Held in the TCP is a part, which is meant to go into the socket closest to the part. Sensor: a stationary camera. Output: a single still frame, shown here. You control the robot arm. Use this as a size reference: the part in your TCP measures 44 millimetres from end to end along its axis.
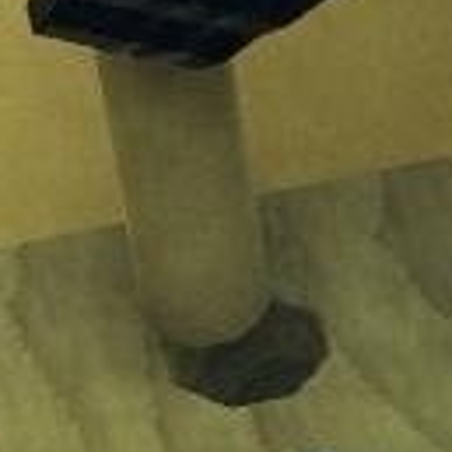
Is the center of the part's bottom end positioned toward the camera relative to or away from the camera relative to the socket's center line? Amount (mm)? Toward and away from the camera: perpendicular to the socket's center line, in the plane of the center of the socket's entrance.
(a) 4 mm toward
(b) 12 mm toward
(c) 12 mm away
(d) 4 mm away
d
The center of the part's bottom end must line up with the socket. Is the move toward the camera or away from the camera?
Toward
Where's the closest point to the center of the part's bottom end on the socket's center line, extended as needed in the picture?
(246, 342)
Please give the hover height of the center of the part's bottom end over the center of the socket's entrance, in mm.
0 mm
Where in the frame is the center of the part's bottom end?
(206, 303)
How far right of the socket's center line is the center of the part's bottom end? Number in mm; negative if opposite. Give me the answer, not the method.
-2
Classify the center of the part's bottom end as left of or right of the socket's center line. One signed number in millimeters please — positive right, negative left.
-2
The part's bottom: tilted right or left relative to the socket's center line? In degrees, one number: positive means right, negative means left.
1
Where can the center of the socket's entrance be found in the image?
(246, 345)
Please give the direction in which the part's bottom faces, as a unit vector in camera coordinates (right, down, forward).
[0.11, 0.73, 0.67]
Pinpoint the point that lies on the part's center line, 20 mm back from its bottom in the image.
(167, 85)
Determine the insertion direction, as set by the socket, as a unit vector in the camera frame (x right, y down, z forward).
[0.09, 0.74, 0.66]
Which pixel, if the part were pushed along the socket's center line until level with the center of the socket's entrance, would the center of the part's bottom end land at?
(206, 306)
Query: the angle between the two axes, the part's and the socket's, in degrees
1°
